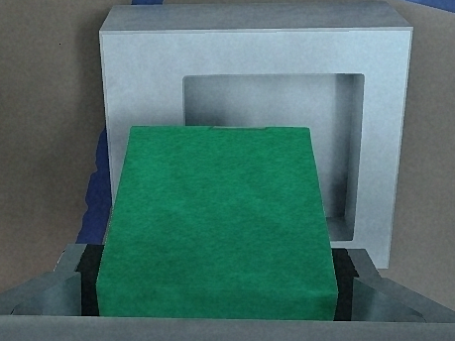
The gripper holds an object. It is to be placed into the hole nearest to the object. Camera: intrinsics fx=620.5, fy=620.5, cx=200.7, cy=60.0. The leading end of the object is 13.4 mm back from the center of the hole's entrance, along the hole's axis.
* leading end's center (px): [218, 200]
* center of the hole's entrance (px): [271, 162]
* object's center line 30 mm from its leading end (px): [221, 290]
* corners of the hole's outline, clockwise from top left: [180, 75], [366, 72], [353, 241], [185, 243]
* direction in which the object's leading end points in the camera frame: [0.01, -0.52, 0.85]
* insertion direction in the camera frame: [0.01, -0.34, 0.94]
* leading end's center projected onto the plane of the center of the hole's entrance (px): [218, 175]
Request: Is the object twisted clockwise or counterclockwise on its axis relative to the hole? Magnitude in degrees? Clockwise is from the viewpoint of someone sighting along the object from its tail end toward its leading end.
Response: clockwise, 1°
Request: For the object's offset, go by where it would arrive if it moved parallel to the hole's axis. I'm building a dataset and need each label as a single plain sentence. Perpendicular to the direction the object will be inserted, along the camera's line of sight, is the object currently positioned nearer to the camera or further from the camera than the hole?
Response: It is positioned further from the camera.
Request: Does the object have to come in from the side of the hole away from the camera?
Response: Yes
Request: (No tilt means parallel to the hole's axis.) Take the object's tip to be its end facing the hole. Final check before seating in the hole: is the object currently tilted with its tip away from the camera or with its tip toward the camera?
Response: It is tilted with its tip 11° toward the camera.
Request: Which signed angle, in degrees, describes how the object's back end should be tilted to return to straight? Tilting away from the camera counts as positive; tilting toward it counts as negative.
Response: -11°
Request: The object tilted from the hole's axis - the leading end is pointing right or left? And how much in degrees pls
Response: right, 1°
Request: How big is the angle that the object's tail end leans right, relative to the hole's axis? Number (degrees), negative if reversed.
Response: -1
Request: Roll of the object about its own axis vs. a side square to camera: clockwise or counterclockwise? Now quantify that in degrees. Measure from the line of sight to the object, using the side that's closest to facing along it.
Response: clockwise, 2°
